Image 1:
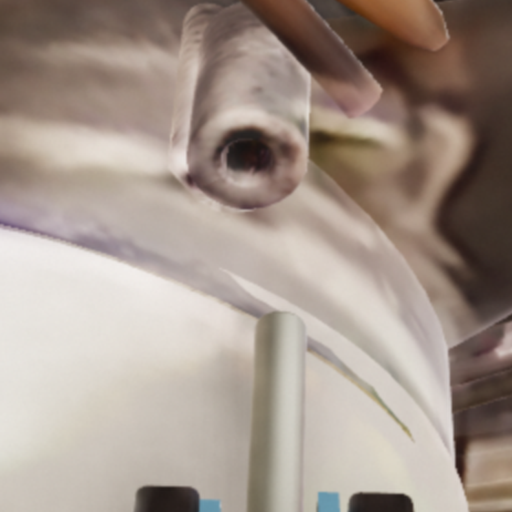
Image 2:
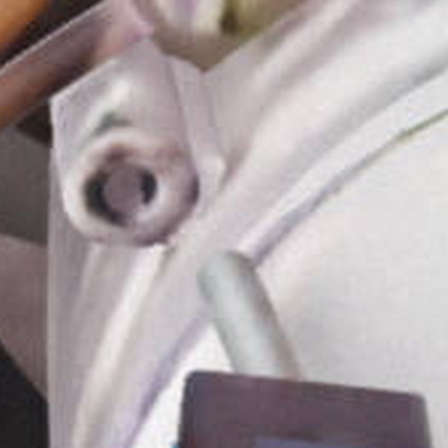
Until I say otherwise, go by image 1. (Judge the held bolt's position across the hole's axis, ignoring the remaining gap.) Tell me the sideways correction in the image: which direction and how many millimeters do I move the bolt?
Left, 6 mm

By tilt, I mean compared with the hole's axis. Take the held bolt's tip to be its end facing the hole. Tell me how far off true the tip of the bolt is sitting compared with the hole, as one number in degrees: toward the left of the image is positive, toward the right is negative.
2°

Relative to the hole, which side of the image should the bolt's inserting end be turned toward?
Right

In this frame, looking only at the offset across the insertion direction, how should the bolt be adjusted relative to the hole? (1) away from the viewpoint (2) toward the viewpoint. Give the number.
2

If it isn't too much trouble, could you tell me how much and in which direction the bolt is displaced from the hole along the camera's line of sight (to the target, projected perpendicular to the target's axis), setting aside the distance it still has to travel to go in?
6 mm away from the camera

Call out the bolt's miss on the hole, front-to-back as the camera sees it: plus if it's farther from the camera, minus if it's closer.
+6 mm

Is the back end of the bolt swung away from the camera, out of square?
Yes

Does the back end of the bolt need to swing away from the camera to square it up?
No

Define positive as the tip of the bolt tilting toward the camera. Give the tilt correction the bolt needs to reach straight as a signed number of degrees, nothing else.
-7
